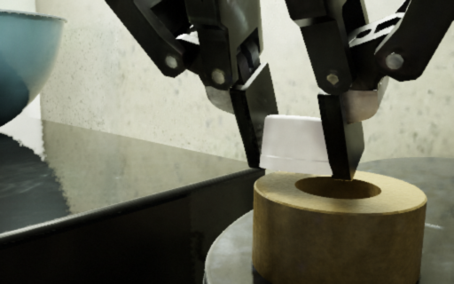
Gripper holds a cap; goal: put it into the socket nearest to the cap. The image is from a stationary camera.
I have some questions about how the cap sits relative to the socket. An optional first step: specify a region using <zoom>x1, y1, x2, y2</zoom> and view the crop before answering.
<zoom>190, 44, 430, 284</zoom>
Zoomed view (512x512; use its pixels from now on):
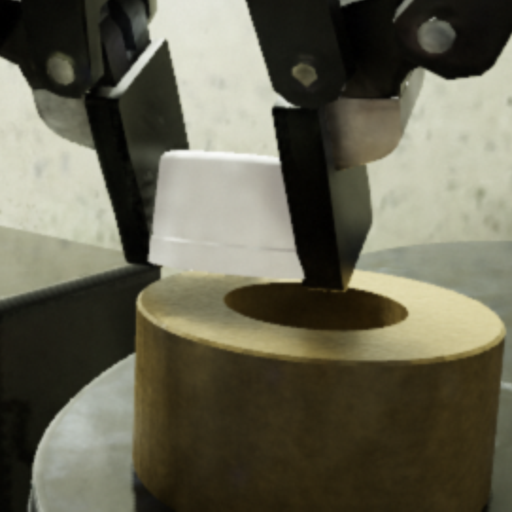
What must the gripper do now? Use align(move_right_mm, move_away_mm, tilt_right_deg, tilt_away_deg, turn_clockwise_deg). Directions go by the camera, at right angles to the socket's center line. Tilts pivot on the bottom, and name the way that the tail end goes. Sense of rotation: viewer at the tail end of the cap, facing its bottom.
align(14.8, -3.7, -2, -10, 0)
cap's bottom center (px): [229, 269]
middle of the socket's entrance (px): [314, 304]
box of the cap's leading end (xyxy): [148, 260, 313, 279]
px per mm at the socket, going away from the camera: 1.5
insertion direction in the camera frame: [-0.02, 0.98, 0.17]
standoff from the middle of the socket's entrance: 4.3 mm
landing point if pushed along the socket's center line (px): [228, 293]
